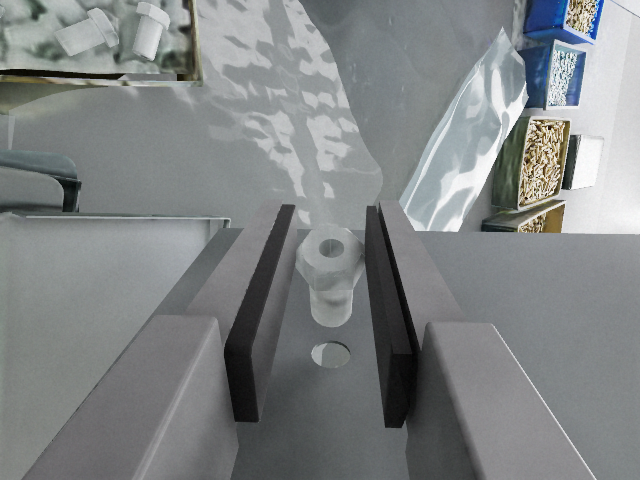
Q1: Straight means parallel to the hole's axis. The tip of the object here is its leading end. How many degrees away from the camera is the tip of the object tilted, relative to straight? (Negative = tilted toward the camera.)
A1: 21°

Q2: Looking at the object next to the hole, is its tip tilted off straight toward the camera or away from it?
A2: Its tip is tilted off away from the camera.

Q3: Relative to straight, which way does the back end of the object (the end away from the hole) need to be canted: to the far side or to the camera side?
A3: Far side
